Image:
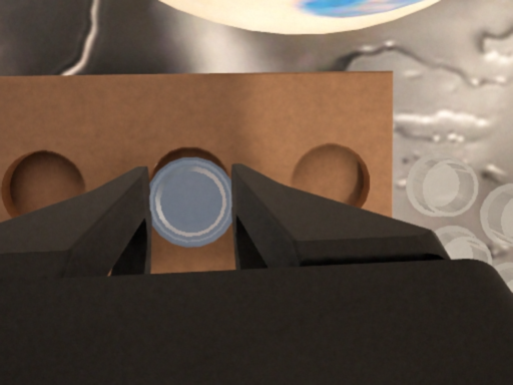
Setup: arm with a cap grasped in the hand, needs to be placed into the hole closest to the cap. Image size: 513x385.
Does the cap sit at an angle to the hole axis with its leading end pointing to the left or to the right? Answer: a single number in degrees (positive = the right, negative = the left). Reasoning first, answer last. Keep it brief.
Leading end at (191, 202)
10 mm back along its center line: (191, 201)
If it were straight, that would be at (190, 207)
The difference has a component of 0.9 px to the right
At about 4.2 px/mm, that's 0.9 / 4.2 = 0.2 mm
Its back end leans asin(0.2 / 10) = 1° that way, so its leading end points to the left
Answer: -1
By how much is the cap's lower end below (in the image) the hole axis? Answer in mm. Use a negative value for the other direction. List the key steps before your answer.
Leading end at (191, 202), hole at (189, 187)
Gap along the axis ≈ 30.3 mm
Pushed straight in, it lands at (194, 190)
Its miss has a component of 2.3 px toward the bottom of the picture
Scale that way ≈ 3.25 px/mm
Offset = 2.3 / 3.25 = 0.7 mm
Answer: +0.7
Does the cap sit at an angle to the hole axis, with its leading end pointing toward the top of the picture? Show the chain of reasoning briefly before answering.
Leading end at (191, 202)
10 mm back along its center line: (191, 201)
If it were straight, that would be at (190, 207)
The difference has a component of 5.9 px toward the top of the picture
At about 4.15 px/mm, that's 5.9 / 4.15 = 1.4 mm
Its back end leans asin(1.4 / 10) = 8° that way, so its leading end points toward the bottom of the picture
Answer: No
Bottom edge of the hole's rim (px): (190, 228)
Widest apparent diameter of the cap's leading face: 90 px
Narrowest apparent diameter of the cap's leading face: 88 px
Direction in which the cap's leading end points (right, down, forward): [-0.10, 0.03, 0.99]
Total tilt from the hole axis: 8 degrees
